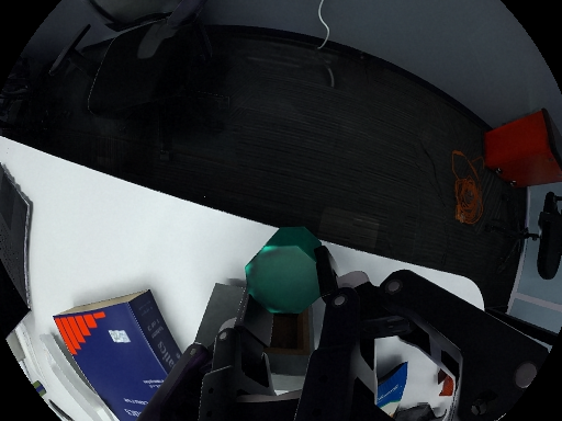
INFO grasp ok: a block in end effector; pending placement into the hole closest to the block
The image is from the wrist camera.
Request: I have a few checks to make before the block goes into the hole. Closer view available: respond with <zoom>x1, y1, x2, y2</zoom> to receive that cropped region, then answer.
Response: <zoom>200, 210, 370, 380</zoom>
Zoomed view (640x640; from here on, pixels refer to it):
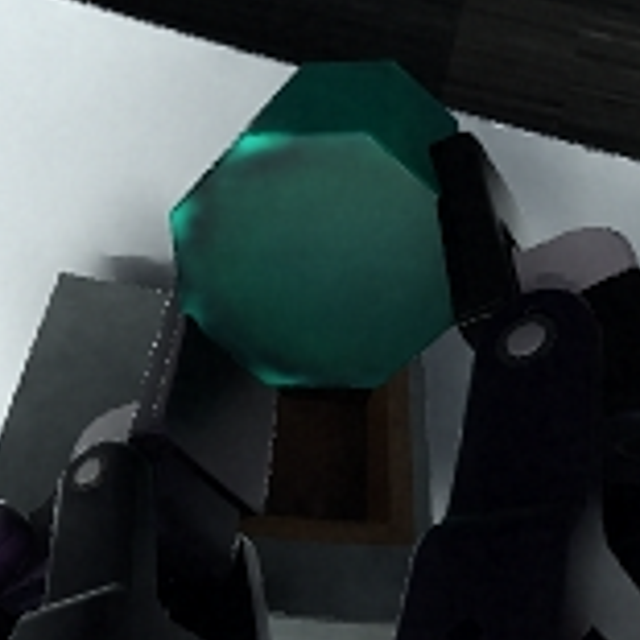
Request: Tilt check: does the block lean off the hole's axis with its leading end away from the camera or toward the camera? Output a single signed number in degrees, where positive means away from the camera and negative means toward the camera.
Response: -17
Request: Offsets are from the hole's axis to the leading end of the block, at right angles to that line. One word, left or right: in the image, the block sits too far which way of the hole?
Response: right
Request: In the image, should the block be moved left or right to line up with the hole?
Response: Left
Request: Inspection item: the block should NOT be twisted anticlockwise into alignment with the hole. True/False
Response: False
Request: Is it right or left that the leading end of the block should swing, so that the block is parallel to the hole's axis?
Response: Left
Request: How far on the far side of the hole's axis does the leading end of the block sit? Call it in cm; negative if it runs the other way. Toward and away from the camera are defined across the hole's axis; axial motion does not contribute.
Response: -0.1
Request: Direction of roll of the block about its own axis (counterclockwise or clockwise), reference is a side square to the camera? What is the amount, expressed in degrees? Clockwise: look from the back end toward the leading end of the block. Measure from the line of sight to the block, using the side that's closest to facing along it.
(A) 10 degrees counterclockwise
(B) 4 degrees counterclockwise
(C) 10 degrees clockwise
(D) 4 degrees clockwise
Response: C
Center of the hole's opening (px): (289, 423)
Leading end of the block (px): (341, 315)
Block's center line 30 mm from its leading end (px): (329, 141)
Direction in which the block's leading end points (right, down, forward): [0.07, 0.99, 0.15]
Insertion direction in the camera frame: [-0.14, 0.87, 0.47]
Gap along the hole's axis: 3.8 cm
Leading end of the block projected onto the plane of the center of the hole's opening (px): (307, 431)
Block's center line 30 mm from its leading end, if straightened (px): (379, 178)
